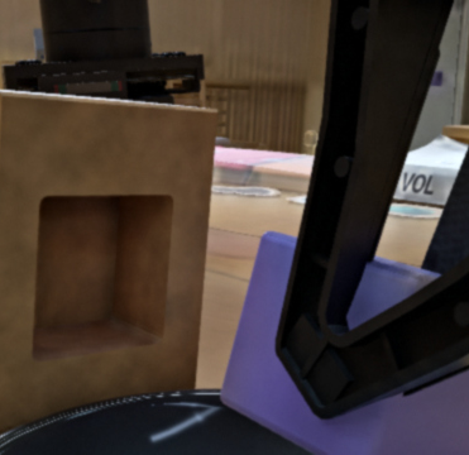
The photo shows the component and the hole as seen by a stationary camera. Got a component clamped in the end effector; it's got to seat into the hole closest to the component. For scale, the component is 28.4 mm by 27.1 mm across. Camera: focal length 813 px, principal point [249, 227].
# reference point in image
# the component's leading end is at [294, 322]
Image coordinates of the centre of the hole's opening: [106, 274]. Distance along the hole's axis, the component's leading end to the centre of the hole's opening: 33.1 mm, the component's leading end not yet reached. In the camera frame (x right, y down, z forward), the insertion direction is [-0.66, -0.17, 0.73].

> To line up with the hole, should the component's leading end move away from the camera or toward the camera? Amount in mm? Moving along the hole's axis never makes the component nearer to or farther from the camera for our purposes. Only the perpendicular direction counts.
16.2 mm toward
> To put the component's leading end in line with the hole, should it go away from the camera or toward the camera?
toward
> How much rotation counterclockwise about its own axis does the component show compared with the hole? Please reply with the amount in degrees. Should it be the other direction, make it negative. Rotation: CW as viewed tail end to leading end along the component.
-12
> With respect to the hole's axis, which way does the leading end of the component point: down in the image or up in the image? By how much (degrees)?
1° up
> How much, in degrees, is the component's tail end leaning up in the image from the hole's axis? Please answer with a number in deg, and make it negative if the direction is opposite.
-1
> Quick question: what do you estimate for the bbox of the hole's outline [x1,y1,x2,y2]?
[31, 194, 174, 363]
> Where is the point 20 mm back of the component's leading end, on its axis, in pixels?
[386, 359]
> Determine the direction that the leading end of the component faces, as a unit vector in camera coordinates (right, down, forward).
[-0.65, -0.19, 0.73]
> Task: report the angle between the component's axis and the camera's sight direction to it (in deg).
48
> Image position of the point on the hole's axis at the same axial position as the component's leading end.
[220, 320]
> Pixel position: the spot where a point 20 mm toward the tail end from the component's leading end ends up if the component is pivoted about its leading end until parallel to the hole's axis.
[387, 356]
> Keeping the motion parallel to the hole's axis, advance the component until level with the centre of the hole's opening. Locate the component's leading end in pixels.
[177, 280]
